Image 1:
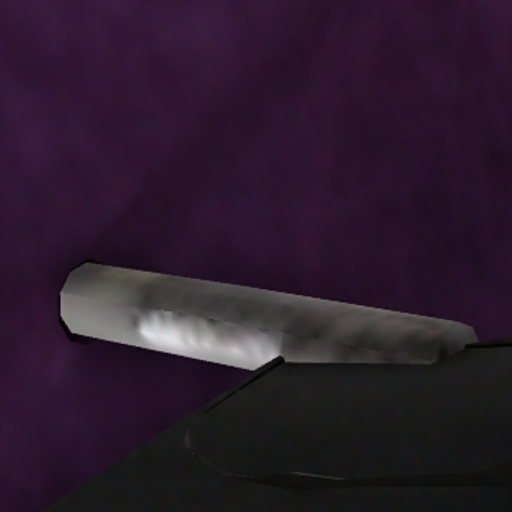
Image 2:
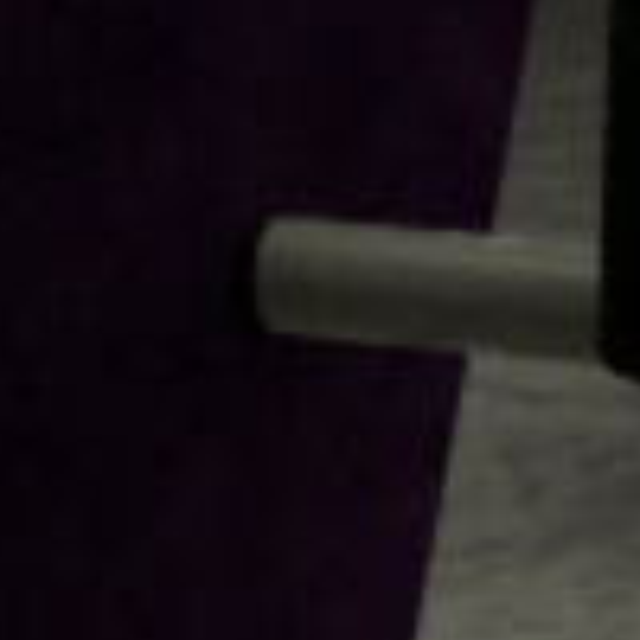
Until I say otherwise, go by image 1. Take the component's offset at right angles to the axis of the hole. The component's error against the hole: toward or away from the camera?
Toward

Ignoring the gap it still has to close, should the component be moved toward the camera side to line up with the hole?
No

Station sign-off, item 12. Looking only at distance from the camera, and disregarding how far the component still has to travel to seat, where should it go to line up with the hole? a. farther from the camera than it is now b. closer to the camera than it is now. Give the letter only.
a

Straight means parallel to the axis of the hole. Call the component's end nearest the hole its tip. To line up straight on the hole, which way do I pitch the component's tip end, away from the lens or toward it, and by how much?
Toward the lens, 4°

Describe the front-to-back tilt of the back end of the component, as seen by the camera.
Leaning toward the camera

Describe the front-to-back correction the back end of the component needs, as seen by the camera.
Leaning away from the camera
